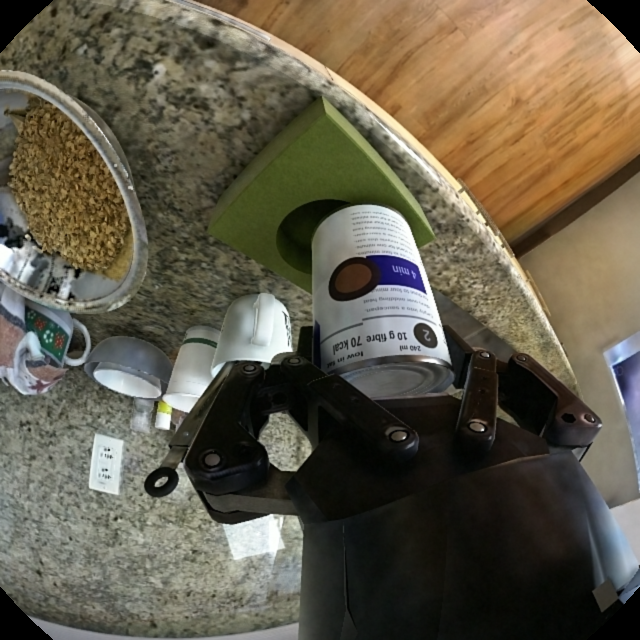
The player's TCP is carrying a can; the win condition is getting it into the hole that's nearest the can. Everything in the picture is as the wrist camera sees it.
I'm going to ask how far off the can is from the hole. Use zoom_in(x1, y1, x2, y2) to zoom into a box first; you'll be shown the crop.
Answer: zoom_in(170, 70, 510, 410)
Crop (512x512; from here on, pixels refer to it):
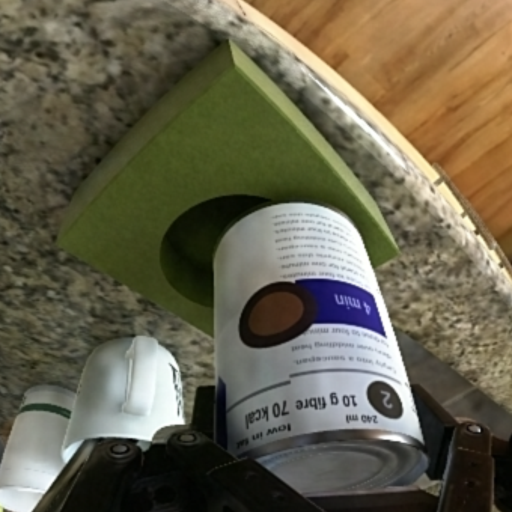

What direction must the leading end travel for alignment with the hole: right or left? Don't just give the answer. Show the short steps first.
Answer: Leading end at (289, 261), hole at (236, 259)
Gap along the axis ≈ 3.5 mm
Pushed straight in, it lands at (288, 256)
Its miss has a component of 51.2 px right
Scale that way ≈ 2.04 px/mm
Offset = 51.2 / 2.04 = 25.1 mm
Answer: left

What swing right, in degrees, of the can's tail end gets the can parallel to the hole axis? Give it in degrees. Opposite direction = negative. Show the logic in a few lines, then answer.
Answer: Leading end at (289, 261)
50 mm back along its center line: (303, 341)
If it were straight, that would be at (305, 342)
The difference has a component of 2.2 px left
At about 2.4 px/mm, that's 2.2 / 2.4 = 0.9 mm
Its tail end leans asin(0.9 / 50) = 1° that way, so its leading end points right
Answer: +1
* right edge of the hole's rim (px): (313, 248)
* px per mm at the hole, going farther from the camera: 1.5
